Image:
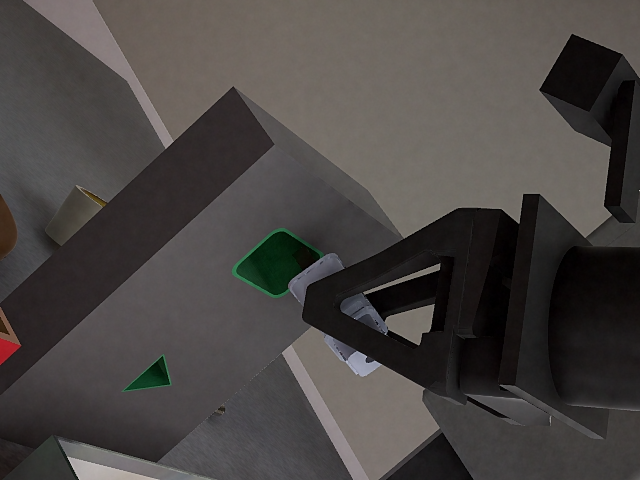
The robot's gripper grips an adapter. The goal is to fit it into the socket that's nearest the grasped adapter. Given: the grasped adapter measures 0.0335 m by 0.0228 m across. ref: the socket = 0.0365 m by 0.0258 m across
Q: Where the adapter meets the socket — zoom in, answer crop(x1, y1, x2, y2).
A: crop(230, 150, 430, 350)
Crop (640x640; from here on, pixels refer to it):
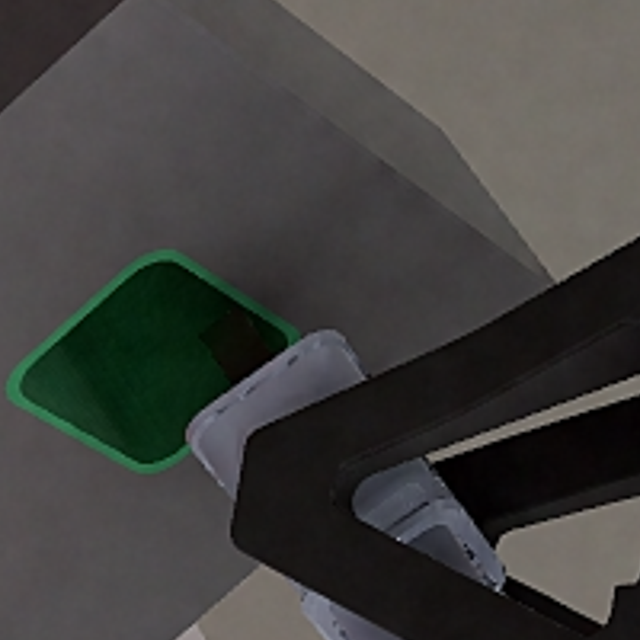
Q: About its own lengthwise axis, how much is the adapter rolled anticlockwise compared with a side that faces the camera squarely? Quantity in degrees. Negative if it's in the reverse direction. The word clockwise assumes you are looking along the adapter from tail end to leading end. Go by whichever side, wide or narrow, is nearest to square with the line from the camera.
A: +2
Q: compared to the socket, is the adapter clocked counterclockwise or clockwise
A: clockwise
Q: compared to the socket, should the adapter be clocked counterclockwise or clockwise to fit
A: counterclockwise
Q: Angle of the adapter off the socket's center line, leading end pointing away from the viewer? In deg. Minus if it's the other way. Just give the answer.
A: -1
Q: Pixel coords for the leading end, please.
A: (236, 342)
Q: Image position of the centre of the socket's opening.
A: (156, 364)
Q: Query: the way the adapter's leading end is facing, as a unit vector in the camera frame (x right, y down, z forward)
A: [-0.49, -0.69, 0.54]
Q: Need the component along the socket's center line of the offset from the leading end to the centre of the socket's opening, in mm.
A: 4.2 mm
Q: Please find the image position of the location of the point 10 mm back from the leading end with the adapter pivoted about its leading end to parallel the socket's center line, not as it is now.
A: (274, 398)
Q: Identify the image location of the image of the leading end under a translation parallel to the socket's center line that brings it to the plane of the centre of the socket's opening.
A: (220, 319)
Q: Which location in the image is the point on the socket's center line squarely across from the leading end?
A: (172, 388)
